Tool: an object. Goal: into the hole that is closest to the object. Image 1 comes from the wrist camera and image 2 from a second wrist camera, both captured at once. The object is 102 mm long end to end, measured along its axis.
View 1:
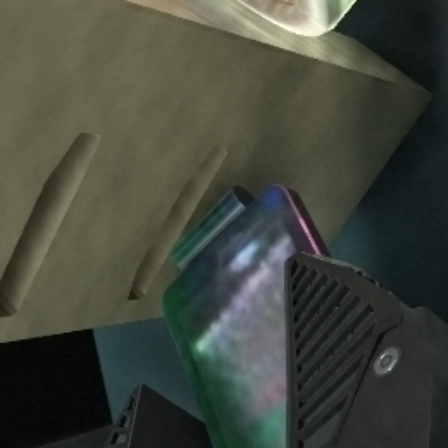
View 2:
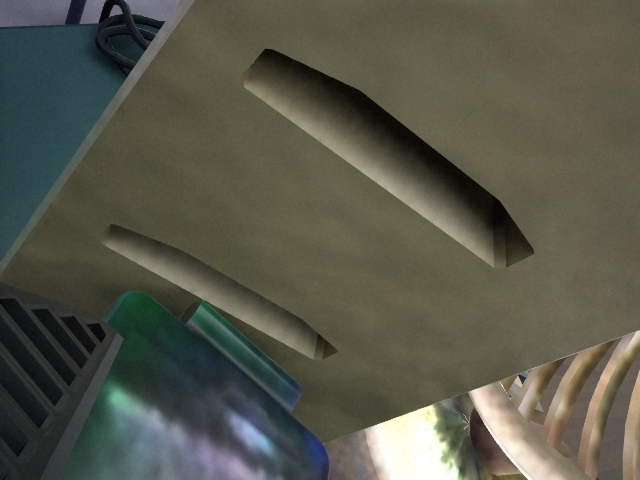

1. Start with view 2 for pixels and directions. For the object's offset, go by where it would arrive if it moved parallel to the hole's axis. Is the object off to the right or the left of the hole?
It's off to the right.

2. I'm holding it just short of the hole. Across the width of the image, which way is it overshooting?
To the right.

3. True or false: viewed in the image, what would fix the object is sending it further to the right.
False

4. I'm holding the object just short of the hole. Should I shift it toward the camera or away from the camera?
I should shift it toward the camera.

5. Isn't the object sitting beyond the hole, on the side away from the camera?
Yes

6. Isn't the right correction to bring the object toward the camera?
Yes

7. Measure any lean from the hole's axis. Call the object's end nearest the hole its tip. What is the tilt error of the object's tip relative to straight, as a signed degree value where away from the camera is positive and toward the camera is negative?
+22°

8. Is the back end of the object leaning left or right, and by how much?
Left, 3°
